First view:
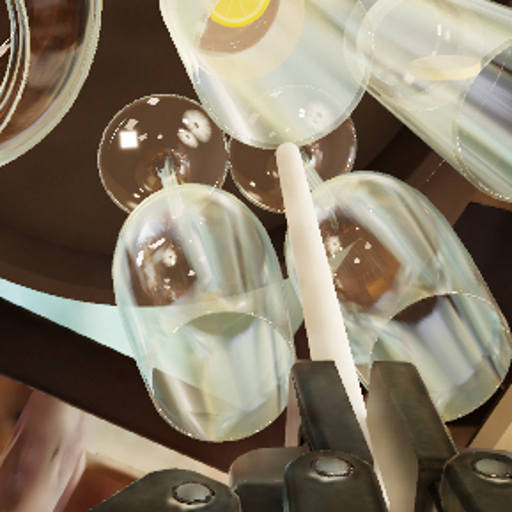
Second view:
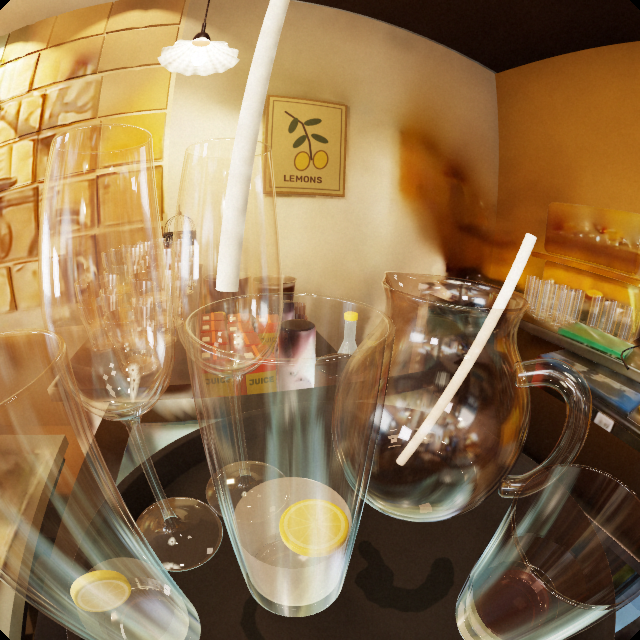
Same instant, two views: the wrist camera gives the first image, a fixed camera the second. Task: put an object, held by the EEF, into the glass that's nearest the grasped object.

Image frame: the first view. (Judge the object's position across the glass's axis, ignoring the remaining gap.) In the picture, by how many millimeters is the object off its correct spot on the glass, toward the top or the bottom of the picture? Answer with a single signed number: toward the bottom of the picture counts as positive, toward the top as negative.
+31 mm

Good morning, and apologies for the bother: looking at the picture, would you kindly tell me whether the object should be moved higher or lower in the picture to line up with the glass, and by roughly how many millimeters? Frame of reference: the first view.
Higher, by 31 mm

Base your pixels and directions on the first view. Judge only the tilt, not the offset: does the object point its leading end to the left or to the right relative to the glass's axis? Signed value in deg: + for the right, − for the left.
+8

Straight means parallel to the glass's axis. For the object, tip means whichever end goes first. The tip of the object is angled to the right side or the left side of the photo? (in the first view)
It is angled to the right side.
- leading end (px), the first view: x=287, y=154
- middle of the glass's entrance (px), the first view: x=283, y=58
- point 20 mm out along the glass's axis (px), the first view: x=296, y=70
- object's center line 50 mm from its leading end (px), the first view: x=297, y=201
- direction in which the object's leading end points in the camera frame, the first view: [0.05, -0.44, 0.90]
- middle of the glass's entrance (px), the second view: x=289, y=317
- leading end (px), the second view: x=226, y=290
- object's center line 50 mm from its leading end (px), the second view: x=244, y=150
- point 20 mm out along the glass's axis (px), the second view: x=290, y=246
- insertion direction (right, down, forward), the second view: [-0.03, 0.95, 0.32]
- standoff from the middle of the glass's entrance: 0.3 cm
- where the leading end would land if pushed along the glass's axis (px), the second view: x=227, y=298
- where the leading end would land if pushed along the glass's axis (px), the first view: x=285, y=151

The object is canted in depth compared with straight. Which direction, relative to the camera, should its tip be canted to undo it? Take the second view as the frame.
Away from the camera

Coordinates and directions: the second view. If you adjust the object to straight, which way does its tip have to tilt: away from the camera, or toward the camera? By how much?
Away from the camera, 5 degrees
